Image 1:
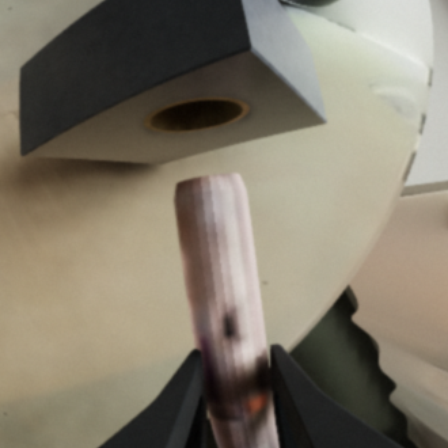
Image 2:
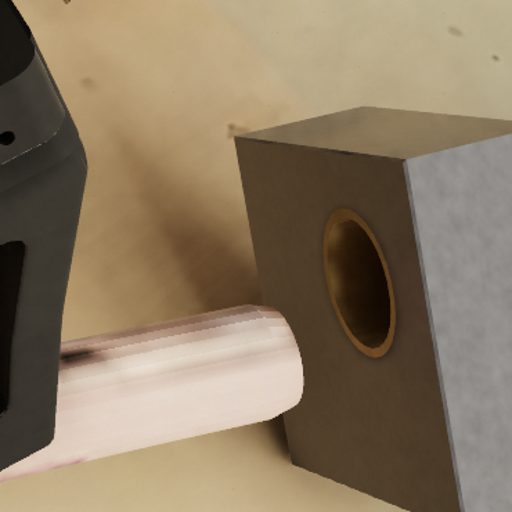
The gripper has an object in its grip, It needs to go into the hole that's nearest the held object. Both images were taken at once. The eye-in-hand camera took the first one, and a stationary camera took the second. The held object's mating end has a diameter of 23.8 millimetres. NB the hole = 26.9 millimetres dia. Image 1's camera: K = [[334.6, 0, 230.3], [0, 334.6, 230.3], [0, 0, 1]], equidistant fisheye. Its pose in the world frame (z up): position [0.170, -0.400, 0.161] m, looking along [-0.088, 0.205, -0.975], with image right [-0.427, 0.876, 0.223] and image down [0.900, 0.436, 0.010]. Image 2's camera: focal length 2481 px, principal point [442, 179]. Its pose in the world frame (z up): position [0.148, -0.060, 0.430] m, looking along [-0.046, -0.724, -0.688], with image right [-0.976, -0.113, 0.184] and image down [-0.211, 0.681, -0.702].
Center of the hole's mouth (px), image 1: [196, 117]
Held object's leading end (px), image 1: [207, 179]
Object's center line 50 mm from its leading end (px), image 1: [231, 331]
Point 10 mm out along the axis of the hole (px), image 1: [201, 150]
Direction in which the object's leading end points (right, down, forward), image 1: [-0.15, -0.99, -0.03]
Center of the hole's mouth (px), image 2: [358, 283]
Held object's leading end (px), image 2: [280, 356]
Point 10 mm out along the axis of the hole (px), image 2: [314, 295]
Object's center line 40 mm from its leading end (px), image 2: [94, 405]
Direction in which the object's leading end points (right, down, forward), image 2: [0.86, -0.21, 0.46]
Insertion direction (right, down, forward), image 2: [0.86, -0.22, 0.45]
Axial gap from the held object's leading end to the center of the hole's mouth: 1.70 cm
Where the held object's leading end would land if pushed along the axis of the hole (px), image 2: [354, 335]
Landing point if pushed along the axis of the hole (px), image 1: [200, 128]
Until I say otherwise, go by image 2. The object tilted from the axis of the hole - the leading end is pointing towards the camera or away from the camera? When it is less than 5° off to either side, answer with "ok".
ok
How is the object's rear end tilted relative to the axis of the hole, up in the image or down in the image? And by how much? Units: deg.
Up, 1°
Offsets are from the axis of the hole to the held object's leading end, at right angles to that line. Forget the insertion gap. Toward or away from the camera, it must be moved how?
Toward the camera
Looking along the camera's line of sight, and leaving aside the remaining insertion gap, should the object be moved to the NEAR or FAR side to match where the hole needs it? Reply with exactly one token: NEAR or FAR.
NEAR
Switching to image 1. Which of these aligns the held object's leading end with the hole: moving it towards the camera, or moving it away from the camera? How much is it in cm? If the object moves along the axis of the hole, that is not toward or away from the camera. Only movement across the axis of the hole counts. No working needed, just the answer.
Towards, 1.32 cm
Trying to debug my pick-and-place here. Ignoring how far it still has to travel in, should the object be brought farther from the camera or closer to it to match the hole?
Closer
